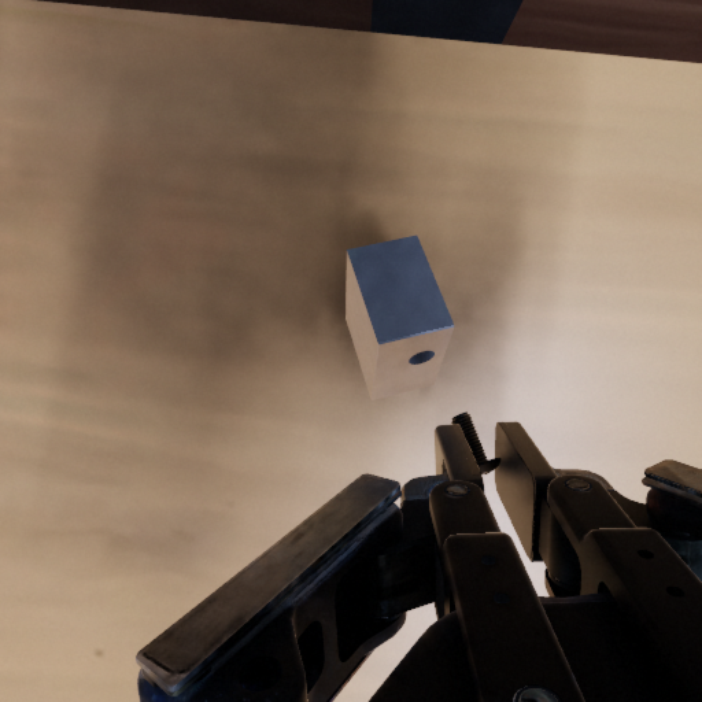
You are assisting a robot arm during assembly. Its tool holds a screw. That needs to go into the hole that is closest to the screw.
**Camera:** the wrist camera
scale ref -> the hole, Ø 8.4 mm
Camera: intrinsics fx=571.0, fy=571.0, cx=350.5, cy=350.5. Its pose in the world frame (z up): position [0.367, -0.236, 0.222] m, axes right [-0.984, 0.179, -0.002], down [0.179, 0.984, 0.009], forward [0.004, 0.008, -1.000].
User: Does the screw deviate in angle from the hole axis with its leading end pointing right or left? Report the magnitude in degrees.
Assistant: 0°

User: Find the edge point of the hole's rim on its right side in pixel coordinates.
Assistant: (434, 352)

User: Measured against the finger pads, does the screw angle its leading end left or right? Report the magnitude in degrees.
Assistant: Left, 15°

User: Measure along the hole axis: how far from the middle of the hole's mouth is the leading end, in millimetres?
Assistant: 20.8 mm

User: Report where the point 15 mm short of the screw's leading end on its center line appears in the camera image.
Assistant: (477, 463)

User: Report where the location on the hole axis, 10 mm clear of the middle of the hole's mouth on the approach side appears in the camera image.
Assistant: (432, 386)

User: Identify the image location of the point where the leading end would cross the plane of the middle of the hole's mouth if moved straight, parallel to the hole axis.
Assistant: (436, 355)

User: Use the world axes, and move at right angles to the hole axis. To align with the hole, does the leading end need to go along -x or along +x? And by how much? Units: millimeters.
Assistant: +x, 4.8 mm

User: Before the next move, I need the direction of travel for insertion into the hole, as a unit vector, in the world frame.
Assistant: [0.11, -0.88, -0.45]

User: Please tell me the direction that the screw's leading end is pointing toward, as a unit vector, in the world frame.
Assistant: [0.14, -0.94, -0.32]

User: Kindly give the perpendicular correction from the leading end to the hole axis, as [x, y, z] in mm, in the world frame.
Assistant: [4.8, -0.1, 1.3]

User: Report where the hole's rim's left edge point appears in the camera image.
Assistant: (408, 362)

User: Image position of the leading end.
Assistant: (459, 414)

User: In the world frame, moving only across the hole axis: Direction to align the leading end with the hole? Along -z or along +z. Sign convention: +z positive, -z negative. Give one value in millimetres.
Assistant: 1.3

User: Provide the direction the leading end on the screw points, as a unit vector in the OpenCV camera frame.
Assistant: [-0.30, -0.90, 0.31]

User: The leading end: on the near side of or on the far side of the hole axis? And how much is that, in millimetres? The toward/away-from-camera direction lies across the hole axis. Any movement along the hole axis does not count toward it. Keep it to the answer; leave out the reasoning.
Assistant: Far side, 2.1 mm

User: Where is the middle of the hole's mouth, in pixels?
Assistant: (421, 357)
